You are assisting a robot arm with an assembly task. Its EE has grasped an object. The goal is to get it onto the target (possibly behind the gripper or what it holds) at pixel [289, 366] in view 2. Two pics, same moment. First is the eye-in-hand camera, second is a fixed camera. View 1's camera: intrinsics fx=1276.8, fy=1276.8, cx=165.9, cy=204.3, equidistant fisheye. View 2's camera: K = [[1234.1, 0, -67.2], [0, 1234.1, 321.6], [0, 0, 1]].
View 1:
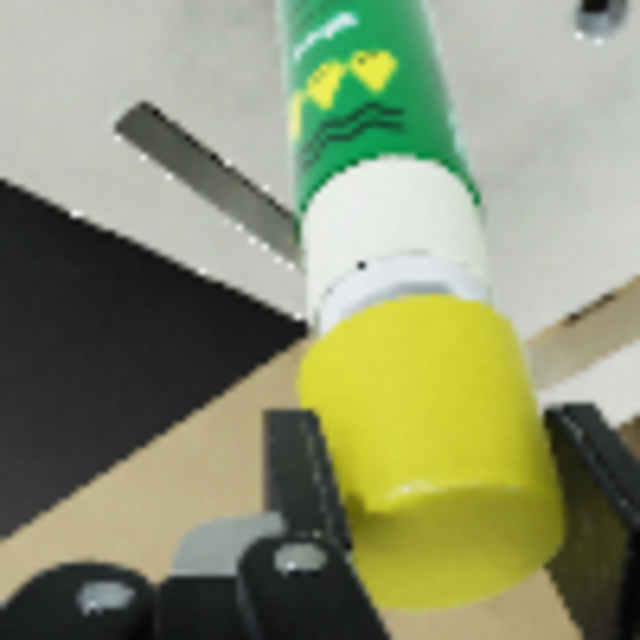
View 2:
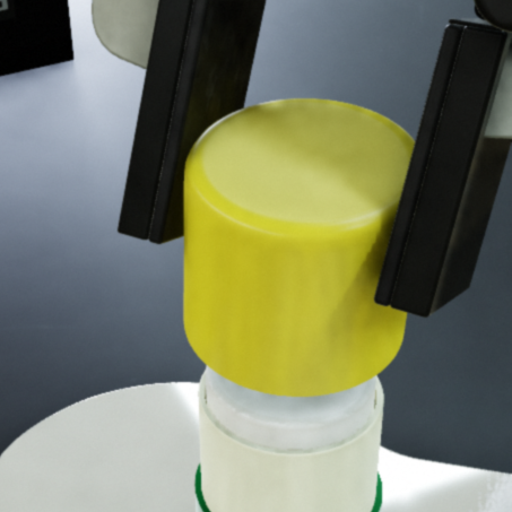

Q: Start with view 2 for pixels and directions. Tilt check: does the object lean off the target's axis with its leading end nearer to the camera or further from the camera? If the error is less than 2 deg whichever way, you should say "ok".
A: further
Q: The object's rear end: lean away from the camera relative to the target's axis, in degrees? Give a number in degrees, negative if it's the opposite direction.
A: -4
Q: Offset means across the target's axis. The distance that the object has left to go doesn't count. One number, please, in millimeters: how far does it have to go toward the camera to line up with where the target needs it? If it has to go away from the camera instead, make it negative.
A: +2 mm
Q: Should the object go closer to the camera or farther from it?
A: Closer
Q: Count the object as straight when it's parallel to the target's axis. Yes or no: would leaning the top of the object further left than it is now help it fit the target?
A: yes
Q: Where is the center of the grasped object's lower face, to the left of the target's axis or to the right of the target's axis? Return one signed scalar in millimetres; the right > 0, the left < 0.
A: 0
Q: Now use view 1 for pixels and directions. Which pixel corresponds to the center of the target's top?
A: [408, 345]
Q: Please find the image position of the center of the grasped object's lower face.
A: [410, 371]
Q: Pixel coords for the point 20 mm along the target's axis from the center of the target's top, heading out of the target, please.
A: [424, 455]
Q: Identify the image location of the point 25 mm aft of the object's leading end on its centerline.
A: [442, 526]
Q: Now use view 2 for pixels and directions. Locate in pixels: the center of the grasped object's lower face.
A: [291, 320]
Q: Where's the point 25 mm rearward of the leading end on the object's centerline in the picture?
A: [301, 185]
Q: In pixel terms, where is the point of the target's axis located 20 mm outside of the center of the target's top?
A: [291, 259]
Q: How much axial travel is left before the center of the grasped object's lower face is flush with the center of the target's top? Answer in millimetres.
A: 7 mm
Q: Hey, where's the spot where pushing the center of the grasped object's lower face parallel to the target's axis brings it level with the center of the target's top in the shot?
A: [290, 356]
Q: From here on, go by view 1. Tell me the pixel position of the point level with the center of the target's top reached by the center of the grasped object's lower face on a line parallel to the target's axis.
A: [405, 334]
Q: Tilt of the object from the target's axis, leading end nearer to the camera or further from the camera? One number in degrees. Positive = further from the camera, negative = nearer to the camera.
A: -4
